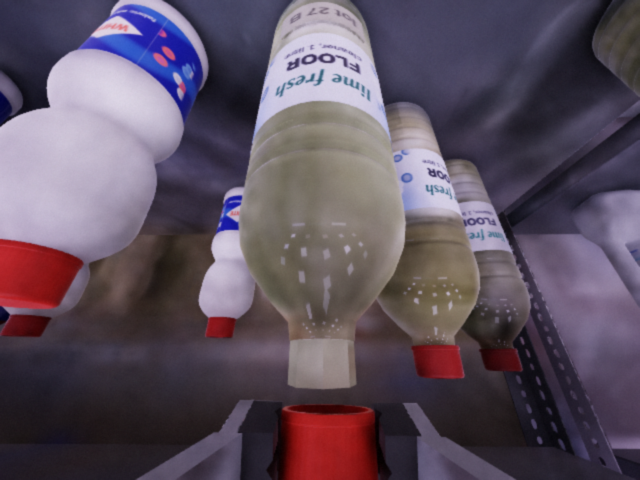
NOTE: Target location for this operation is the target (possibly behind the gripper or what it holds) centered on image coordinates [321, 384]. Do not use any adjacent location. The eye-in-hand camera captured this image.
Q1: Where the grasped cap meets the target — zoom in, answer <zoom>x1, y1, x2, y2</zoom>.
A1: <zoom>260, 320, 420, 480</zoom>
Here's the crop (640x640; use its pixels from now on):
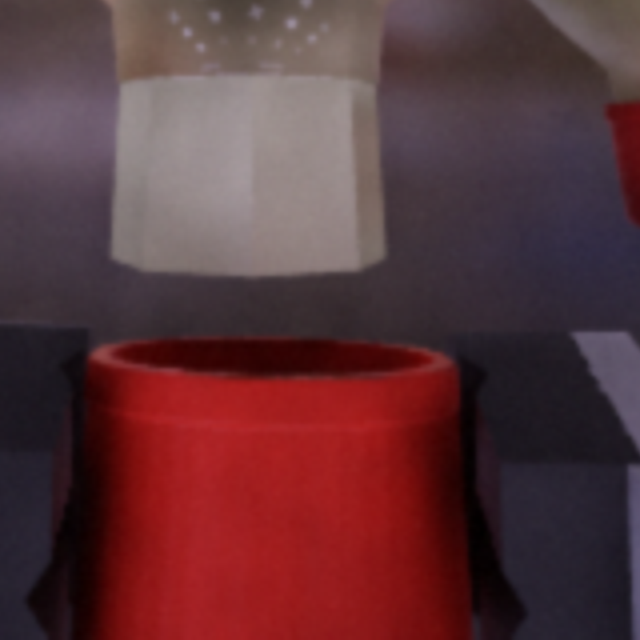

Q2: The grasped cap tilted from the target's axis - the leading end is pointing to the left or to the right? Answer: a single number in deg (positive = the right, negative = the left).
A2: 1

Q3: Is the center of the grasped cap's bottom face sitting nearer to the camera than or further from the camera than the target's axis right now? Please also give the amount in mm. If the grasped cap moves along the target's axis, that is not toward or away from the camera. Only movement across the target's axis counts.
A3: Hard to tell from this view: somewhere between 11 mm nearer and 3 mm further. I'd look again from closer, or from another side.

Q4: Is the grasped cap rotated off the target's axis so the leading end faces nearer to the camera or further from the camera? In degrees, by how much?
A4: 5 deg further

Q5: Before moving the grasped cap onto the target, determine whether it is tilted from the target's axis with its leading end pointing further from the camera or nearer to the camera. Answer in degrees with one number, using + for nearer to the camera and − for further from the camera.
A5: -5

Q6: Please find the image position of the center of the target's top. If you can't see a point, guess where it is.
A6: (247, 258)

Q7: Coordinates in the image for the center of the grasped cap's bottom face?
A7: (270, 353)

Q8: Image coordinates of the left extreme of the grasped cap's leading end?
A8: (85, 350)

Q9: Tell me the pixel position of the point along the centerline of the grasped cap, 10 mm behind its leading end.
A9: (271, 514)

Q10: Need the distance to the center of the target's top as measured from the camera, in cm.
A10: 9.9 cm

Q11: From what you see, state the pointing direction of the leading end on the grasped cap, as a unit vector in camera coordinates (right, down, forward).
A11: [0.01, -0.85, 0.53]

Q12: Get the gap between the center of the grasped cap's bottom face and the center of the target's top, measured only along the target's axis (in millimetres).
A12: 6

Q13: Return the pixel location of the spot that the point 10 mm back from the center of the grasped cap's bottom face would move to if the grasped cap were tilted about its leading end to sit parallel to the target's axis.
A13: (272, 511)

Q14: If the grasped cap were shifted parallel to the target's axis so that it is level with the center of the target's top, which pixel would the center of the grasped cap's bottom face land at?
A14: (269, 267)
